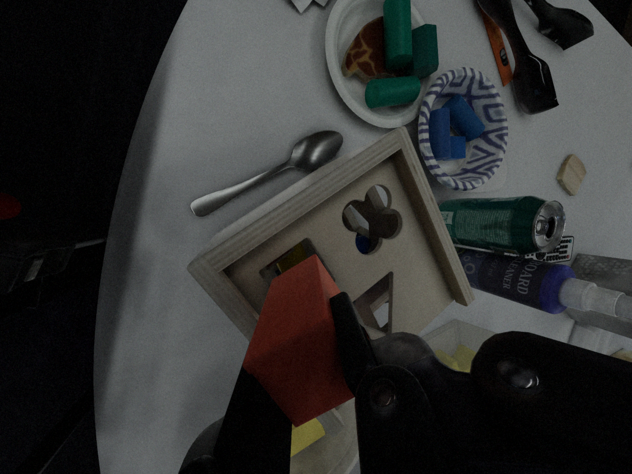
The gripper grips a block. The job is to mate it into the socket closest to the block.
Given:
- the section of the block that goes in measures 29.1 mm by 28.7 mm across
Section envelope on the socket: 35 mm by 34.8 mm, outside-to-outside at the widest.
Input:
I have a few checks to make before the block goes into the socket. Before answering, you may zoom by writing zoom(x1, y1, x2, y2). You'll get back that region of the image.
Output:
zoom(140, 200, 400, 460)
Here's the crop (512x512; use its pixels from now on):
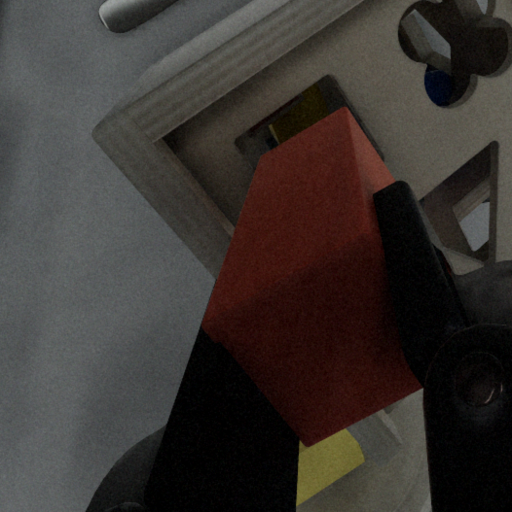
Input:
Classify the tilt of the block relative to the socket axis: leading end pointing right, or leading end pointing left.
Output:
Right
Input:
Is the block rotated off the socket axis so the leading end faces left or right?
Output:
Right
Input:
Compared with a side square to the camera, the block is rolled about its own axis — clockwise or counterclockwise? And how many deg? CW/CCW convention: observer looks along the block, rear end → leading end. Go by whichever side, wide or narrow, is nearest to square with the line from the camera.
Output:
32 degrees counterclockwise
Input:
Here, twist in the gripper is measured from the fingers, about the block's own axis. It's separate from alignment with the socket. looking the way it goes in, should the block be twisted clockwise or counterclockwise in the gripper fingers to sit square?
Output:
clockwise
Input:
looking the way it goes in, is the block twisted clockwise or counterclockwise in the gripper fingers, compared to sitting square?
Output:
counterclockwise
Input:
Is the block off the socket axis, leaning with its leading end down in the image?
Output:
No
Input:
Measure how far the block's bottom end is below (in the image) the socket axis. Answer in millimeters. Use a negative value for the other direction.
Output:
+3
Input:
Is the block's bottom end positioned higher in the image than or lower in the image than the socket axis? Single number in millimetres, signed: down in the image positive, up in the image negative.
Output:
+3
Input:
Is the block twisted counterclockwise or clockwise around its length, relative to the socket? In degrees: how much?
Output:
1 degree counterclockwise
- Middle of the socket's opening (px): (314,151)
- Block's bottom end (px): (329,170)
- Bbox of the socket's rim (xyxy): [230, 71, 386, 230]
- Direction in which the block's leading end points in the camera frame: [-0.05, -0.23, 0.97]
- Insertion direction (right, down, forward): [-0.33, -0.12, 0.94]
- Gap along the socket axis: 8 mm
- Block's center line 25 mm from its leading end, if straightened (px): (361,205)
